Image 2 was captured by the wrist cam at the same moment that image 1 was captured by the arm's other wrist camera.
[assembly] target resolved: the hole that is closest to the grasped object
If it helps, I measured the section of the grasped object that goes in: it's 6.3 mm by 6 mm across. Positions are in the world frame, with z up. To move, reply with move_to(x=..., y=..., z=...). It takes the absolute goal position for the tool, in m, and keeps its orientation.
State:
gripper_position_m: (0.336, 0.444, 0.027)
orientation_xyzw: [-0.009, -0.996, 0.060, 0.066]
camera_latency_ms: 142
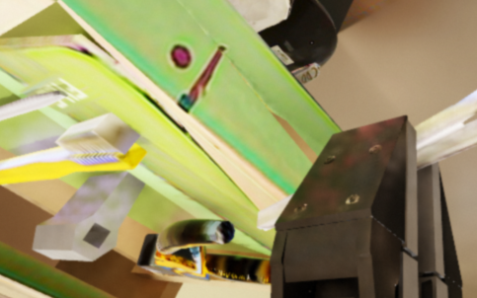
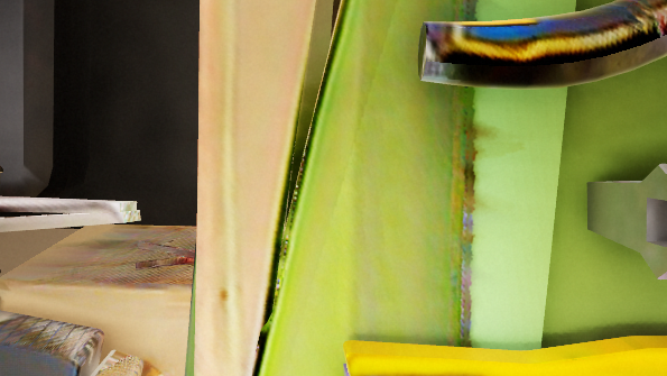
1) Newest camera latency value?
142 ms
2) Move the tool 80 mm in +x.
move_to(x=0.416, y=0.444, z=0.027)
